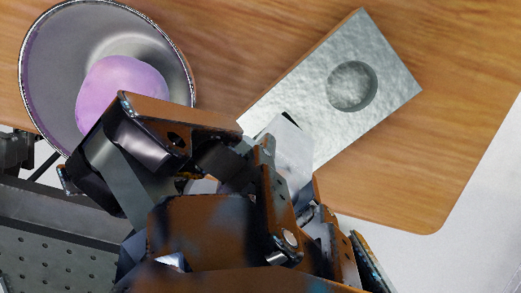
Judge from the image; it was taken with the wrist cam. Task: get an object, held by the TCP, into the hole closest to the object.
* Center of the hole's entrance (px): x=282, y=143
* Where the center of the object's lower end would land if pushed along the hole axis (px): x=282, y=142
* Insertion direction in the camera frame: [0.06, -0.33, 0.94]
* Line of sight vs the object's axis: 22 degrees
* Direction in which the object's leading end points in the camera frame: [0.13, -0.37, 0.92]
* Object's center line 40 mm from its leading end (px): x=278, y=167
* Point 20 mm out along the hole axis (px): x=282, y=152
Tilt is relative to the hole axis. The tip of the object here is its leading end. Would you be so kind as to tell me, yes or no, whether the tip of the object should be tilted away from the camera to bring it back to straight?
Yes
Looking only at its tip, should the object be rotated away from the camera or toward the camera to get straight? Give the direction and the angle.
Away from the camera, 2°
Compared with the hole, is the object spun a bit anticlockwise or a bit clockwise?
anticlockwise
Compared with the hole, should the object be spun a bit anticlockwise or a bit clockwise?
clockwise
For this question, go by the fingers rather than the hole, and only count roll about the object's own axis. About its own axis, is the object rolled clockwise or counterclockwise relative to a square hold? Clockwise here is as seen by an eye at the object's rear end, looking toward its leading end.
Counterclockwise
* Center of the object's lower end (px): x=282, y=144
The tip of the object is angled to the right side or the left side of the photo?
It is angled to the right side.
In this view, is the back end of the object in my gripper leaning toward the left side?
Yes
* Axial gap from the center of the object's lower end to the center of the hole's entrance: 3 mm
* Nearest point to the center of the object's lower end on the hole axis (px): x=282, y=145
